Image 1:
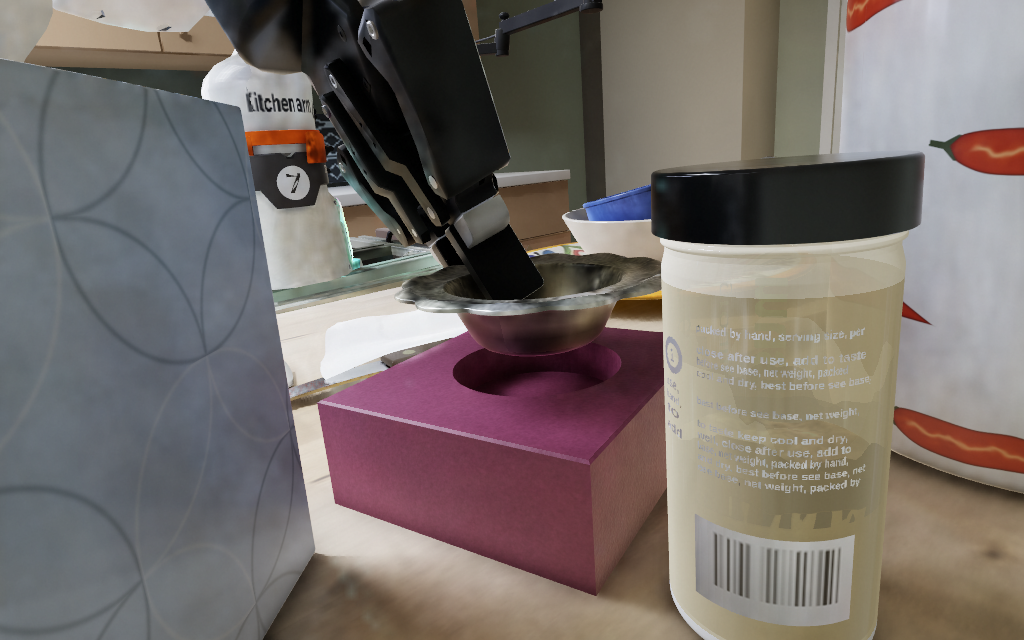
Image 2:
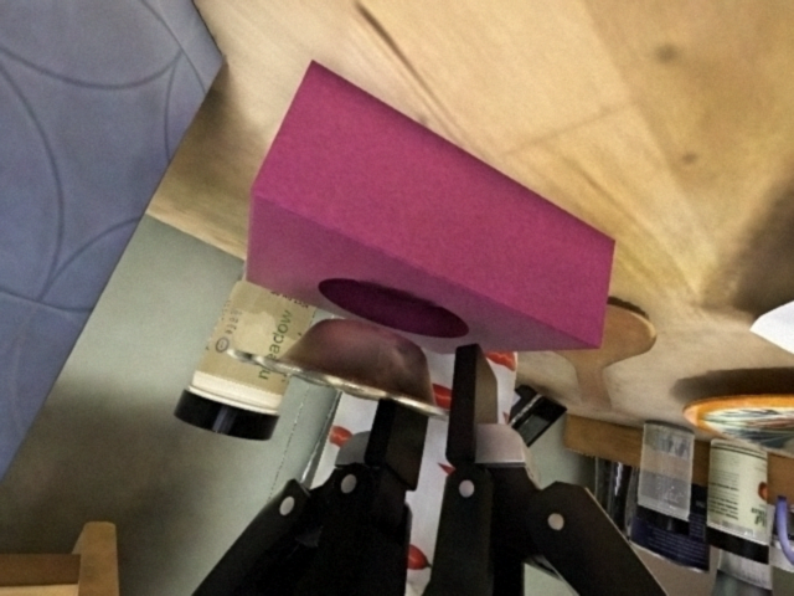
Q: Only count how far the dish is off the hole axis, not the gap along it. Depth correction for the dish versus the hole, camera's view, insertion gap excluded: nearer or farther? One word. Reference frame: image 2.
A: nearer
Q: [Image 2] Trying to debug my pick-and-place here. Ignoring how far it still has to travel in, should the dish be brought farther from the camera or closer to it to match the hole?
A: Closer
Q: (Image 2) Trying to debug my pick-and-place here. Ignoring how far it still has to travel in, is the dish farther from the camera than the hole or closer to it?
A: Farther
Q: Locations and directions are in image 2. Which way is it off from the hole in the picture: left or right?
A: Left
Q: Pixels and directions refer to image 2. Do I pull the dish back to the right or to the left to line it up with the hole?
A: right
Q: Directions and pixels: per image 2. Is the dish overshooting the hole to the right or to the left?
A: left
